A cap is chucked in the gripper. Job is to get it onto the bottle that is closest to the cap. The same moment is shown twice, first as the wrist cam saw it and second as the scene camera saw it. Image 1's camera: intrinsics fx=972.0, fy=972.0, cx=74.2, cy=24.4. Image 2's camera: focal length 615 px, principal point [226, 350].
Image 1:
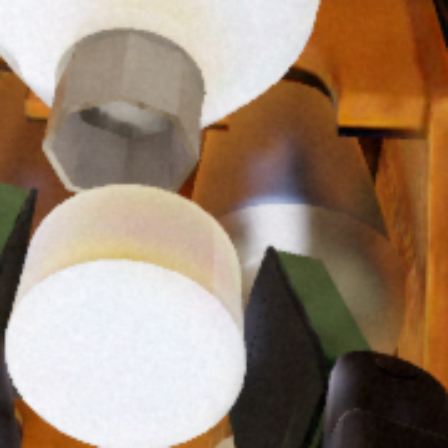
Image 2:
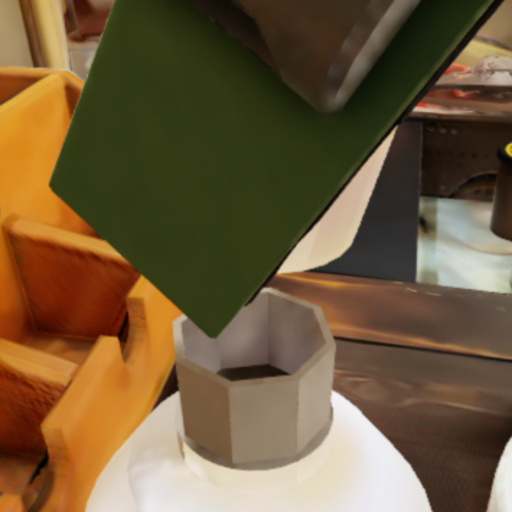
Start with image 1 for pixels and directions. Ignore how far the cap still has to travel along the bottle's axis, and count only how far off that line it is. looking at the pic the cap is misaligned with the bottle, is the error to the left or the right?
to the right

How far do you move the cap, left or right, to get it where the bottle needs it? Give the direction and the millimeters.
4.4 mm left

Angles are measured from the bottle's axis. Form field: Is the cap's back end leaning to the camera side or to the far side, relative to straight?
The back end leans 14° to the camera side.

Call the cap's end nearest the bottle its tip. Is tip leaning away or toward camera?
away
